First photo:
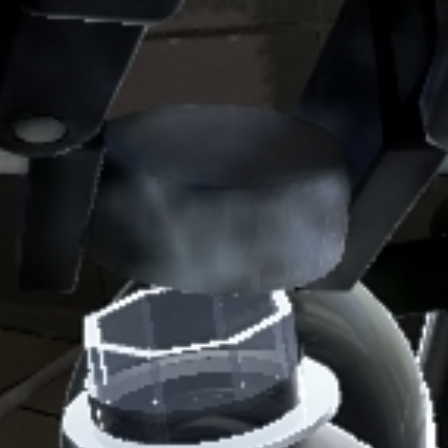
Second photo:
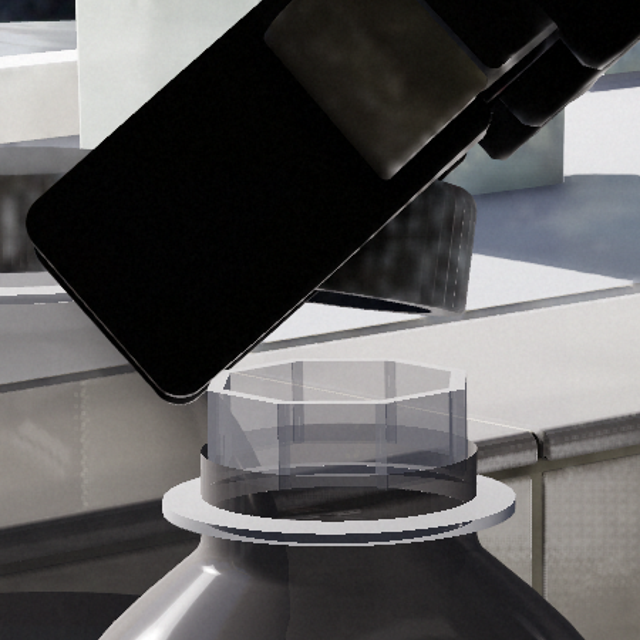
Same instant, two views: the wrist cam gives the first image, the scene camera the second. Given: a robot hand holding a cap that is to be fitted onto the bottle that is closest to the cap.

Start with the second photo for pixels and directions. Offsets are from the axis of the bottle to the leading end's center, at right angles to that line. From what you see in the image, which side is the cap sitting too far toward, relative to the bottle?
The left
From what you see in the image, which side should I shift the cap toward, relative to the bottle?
The right
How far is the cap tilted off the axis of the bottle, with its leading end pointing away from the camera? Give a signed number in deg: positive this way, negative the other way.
-12.1
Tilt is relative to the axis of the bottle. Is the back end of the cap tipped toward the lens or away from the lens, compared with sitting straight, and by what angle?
Away from the lens, 12.1°
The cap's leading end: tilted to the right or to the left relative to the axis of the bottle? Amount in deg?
left, 8.0°
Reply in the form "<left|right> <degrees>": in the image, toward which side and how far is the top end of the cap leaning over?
right 8.0
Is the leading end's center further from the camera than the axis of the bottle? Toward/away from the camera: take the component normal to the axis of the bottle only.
yes
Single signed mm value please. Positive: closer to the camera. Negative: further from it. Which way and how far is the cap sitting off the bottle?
-3.9
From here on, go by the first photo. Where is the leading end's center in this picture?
(207, 239)
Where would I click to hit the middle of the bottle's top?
(184, 314)
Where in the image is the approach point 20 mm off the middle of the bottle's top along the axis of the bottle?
(160, 139)
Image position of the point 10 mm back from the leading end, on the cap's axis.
(216, 154)
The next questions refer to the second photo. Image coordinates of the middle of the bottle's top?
(337, 379)
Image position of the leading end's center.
(300, 294)
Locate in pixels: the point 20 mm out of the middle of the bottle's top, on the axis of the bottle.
(336, 159)
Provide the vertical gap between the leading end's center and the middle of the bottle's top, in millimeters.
7.1 mm
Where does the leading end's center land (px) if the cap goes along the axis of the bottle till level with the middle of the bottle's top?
(301, 372)
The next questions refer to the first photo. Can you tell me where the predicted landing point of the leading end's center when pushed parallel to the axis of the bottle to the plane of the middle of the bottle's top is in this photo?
(214, 299)
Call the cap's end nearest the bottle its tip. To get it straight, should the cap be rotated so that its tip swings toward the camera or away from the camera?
Toward the camera
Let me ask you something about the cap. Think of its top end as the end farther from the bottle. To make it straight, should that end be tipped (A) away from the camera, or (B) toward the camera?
A
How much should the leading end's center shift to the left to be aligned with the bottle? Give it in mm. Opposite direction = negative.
+3.6
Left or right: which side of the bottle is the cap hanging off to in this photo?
right
